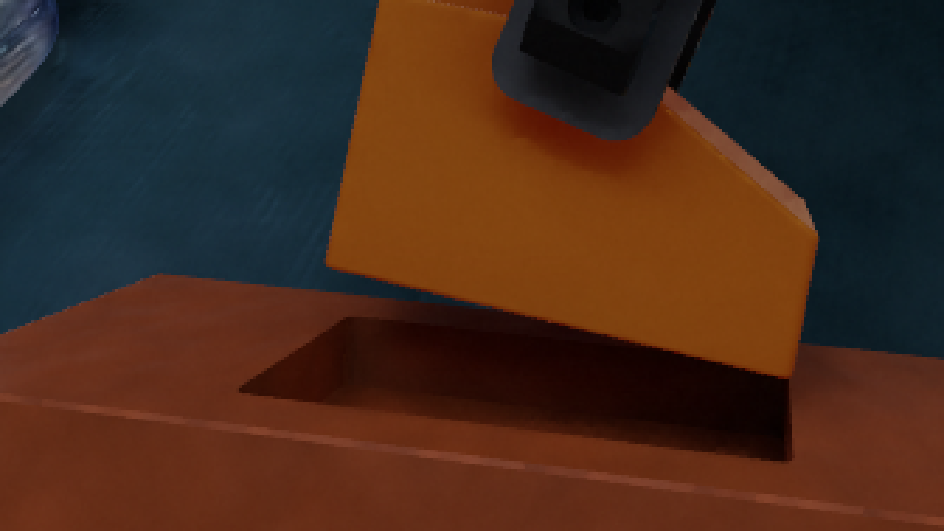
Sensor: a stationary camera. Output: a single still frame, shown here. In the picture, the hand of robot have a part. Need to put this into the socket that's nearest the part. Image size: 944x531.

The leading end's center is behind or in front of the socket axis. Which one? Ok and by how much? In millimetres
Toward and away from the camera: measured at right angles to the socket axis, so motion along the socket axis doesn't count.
Behind, 14.8 mm
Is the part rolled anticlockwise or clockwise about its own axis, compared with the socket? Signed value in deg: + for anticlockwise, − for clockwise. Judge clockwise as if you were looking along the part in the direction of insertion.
1.1
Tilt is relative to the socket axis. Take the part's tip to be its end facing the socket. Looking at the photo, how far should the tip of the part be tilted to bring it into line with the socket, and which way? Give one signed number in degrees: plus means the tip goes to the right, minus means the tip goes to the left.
7.6°
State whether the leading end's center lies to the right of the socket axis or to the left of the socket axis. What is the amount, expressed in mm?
Right, 4.1 mm
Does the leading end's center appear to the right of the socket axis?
Yes
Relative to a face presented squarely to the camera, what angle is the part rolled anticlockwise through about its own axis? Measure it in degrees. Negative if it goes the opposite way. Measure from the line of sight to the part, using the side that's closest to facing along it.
-7.1
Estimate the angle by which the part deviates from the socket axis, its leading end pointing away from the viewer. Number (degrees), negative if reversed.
0.4
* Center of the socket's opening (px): (534, 377)
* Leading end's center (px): (569, 294)
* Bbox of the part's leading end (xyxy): [320, 227, 792, 382]
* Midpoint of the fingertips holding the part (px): (602, 63)
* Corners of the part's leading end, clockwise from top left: (320, 266), (400, 227), (783, 317), (792, 382)
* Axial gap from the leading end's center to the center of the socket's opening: 7.2 mm
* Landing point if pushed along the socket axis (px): (566, 344)
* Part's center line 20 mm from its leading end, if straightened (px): (578, 156)
